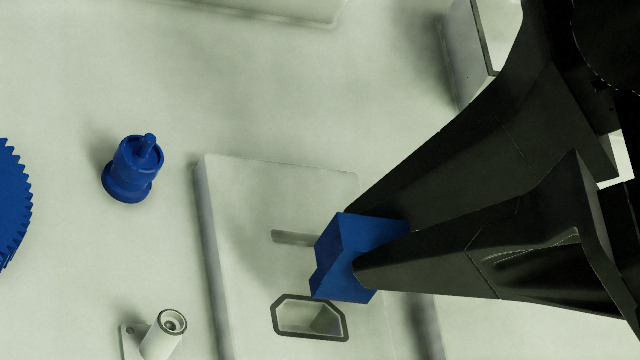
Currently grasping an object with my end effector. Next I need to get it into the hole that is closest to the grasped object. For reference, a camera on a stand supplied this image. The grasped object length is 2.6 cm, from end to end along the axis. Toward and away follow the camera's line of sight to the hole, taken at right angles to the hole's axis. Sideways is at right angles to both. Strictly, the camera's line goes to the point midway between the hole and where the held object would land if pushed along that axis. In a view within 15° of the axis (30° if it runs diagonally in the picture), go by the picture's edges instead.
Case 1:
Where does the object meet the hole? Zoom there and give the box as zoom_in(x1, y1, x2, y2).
zoom_in(260, 180, 440, 360)
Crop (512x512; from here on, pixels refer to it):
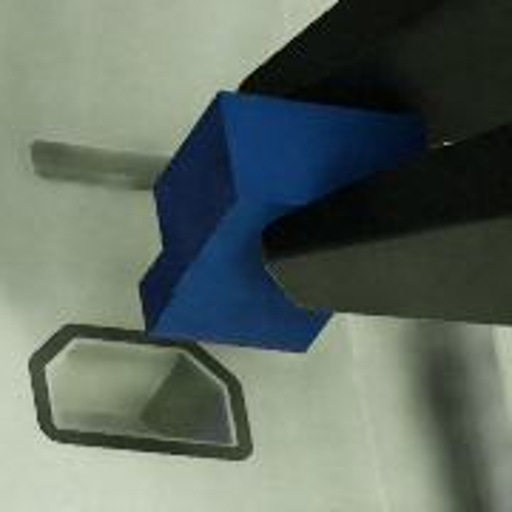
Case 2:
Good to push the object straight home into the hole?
No. Move the object 2.0 mm left and 1.4 mm farther from the camera. Then push it straight in.
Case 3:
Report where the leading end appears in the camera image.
(220, 310)
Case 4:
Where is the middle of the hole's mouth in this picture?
(138, 390)
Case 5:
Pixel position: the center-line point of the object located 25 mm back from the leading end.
(325, 163)
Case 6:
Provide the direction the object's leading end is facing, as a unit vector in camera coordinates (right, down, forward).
[-0.39, 0.58, 0.72]
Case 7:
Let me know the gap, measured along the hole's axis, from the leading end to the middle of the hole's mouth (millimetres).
17.7 mm
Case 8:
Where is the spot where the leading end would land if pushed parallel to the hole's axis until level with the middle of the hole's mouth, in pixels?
(148, 410)
